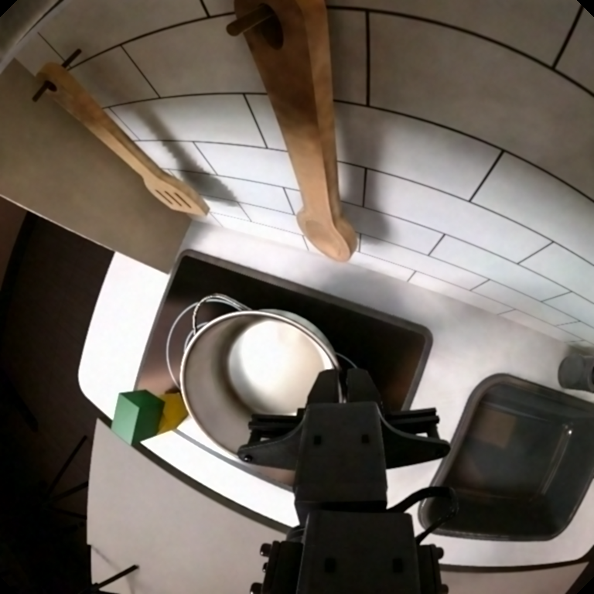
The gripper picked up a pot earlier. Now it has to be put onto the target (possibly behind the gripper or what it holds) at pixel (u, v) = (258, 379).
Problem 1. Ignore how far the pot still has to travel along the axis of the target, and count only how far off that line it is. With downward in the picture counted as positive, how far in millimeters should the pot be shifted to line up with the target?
+3 mm
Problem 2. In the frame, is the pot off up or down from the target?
up
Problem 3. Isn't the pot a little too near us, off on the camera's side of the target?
Yes
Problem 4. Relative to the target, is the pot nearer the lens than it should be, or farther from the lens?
Nearer
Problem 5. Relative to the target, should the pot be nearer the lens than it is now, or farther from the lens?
Farther
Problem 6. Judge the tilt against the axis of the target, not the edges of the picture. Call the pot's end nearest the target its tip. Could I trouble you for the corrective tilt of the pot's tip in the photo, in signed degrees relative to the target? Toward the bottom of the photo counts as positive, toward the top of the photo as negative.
+16°
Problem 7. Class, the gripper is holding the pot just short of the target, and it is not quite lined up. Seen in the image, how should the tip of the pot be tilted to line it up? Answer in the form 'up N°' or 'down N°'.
down 16°
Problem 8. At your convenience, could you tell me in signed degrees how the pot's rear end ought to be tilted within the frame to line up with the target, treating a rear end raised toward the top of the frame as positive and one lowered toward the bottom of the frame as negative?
+16°
